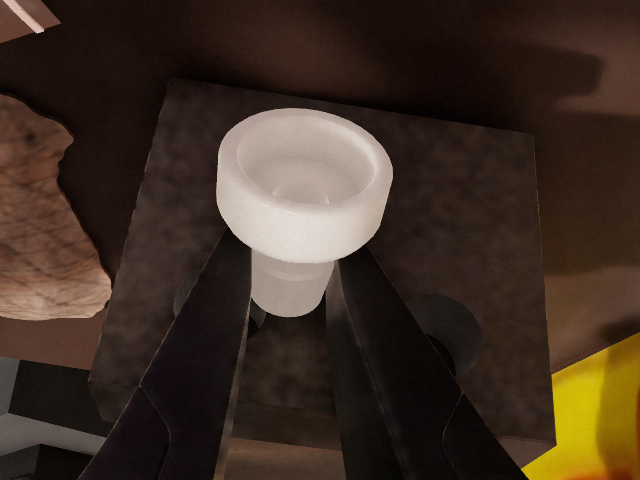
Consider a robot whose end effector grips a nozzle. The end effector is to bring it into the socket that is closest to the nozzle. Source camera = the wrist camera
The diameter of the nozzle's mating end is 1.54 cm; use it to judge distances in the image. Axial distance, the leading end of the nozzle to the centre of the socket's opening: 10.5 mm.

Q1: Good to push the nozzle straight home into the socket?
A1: Not yet. Tilt the nozzle's tail end 15.5° nearer to the camera, pivoting on its leading end. Move the nozzle 10.8 mm to the left and 1.4 mm further from the camera. Then guide it straight in.
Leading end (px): [285, 291]
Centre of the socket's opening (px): [220, 304]
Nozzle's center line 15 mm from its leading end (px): [296, 225]
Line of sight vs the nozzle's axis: 42.5°
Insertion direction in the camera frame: [-0.13, 0.51, 0.85]
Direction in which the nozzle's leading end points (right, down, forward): [-0.14, 0.72, 0.68]
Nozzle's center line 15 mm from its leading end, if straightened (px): [294, 246]
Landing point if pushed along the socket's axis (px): [280, 317]
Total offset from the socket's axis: 10.9 mm
